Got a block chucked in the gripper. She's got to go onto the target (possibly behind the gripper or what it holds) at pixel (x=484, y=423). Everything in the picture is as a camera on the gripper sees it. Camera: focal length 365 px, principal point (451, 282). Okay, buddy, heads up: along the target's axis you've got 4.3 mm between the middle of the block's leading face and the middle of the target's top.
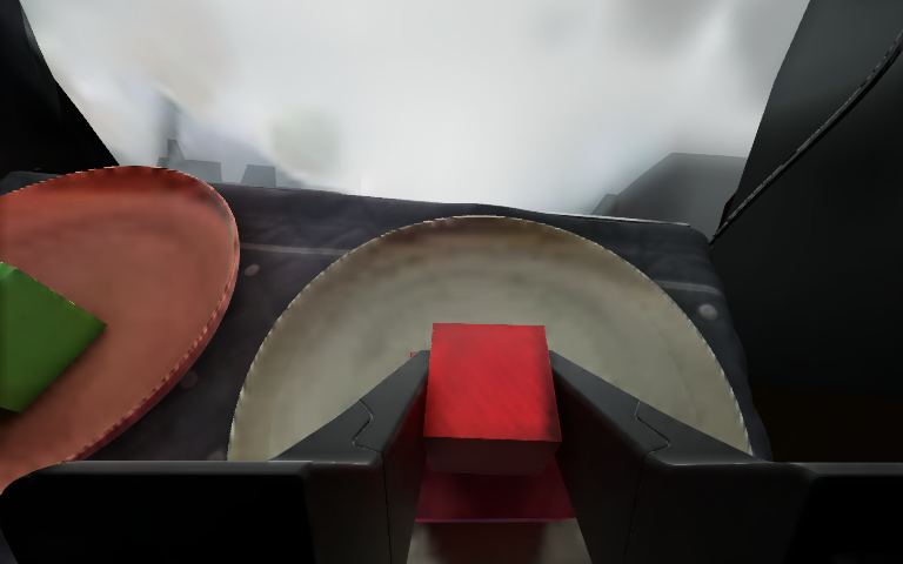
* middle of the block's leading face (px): (483, 421)
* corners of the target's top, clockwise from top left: (409, 349), (551, 347), (580, 518), (399, 519)
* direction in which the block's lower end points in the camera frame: [0.01, 0.66, 0.75]
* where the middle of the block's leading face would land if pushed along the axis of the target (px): (483, 424)
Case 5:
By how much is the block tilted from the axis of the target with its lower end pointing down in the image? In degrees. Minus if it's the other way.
7
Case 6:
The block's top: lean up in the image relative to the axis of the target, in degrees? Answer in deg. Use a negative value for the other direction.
7
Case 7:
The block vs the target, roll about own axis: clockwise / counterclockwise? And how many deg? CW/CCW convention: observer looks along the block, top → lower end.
clockwise, 2 degrees
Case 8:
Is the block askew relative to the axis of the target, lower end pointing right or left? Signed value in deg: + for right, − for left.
-1
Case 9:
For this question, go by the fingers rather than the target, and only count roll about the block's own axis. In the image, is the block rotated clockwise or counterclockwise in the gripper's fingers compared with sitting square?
clockwise
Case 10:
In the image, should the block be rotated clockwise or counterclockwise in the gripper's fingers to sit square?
counterclockwise
